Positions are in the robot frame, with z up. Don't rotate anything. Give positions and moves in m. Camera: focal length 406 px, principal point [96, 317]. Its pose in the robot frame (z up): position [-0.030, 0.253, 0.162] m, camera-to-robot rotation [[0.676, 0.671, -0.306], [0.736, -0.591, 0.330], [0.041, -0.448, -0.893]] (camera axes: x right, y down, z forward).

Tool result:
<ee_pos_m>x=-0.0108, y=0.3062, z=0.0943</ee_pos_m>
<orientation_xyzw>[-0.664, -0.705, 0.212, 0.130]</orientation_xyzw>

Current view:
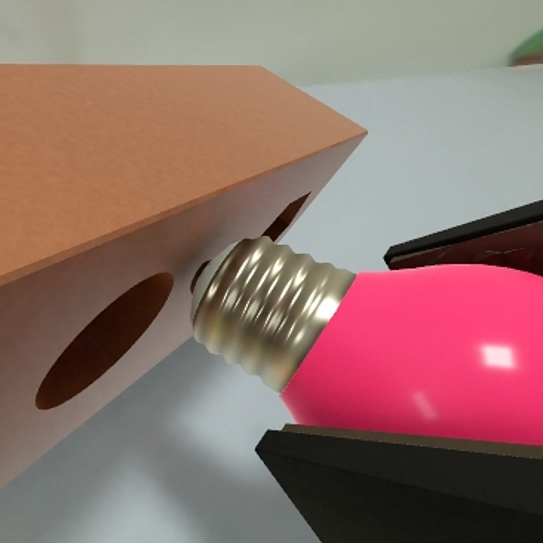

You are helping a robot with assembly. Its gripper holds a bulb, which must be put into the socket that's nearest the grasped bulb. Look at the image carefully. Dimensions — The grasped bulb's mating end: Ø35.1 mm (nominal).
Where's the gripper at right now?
x=-0.0108, y=0.3062, z=0.0943

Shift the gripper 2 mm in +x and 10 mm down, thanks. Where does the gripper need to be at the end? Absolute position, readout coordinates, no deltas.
x=-0.0088, y=0.3062, z=0.0843

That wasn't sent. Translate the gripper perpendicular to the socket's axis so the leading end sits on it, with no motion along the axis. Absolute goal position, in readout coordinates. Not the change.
x=-0.0108, y=0.2832, z=0.0901
